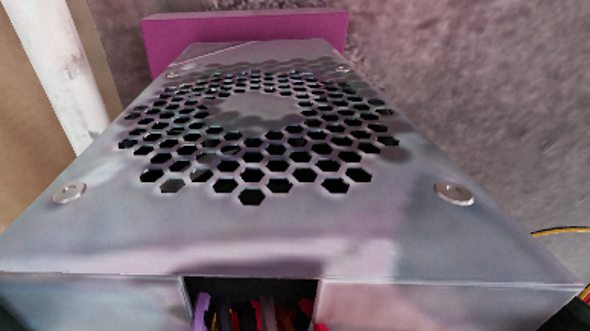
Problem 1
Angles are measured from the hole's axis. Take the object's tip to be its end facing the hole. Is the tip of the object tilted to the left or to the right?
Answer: The tip is tilted to the right.
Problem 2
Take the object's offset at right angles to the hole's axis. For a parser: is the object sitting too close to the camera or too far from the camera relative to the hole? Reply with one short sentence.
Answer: It is too close to the camera.
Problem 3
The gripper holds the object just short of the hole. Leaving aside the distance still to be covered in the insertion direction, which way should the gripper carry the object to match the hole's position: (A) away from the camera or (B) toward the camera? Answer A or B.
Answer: A
